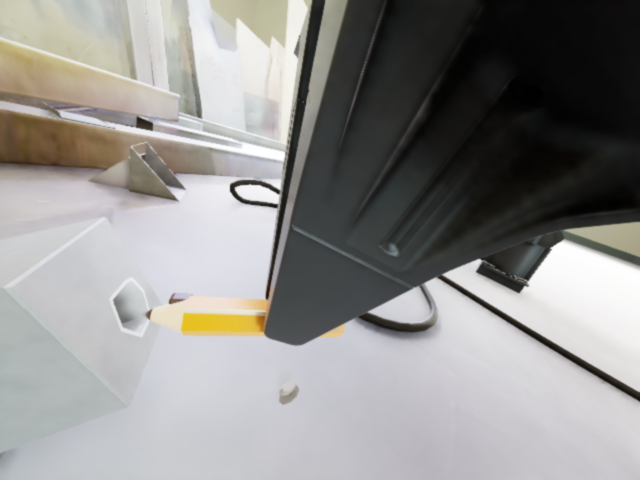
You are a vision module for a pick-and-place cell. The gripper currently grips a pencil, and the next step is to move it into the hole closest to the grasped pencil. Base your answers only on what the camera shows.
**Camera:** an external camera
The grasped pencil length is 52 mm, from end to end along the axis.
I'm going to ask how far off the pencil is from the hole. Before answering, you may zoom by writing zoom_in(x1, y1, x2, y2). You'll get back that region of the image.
zoom_in(40, 170, 350, 480)
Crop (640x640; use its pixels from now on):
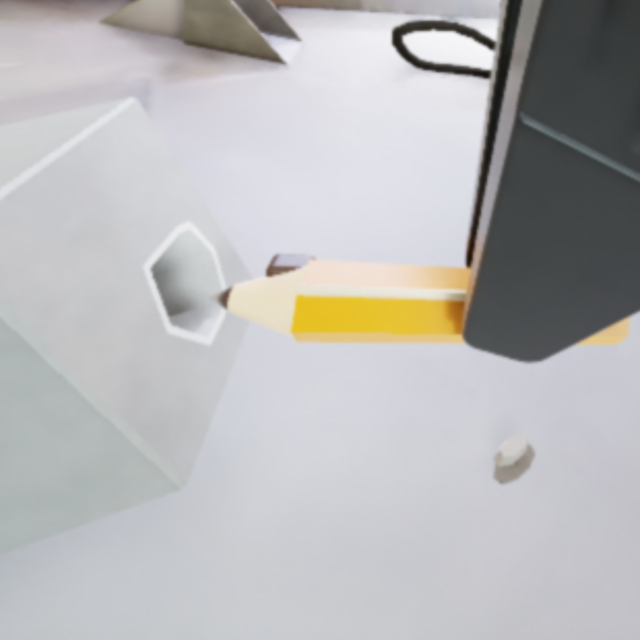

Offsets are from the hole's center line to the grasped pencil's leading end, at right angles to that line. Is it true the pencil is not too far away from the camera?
Yes

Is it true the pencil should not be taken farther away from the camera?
No

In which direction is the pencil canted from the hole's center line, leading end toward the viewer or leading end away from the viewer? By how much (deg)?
9 deg toward

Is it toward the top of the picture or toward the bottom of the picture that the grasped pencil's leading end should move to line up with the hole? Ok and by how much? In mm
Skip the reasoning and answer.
2.3 mm up
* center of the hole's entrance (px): (192, 282)
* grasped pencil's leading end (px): (208, 297)
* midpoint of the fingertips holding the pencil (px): (489, 300)
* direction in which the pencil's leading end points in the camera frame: [-0.95, -0.13, -0.29]
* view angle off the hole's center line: 61 deg
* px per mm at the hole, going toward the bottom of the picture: 8.0
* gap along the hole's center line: 3.9 mm
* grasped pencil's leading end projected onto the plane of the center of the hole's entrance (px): (172, 308)
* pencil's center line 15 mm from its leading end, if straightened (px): (340, 258)
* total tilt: 23 deg
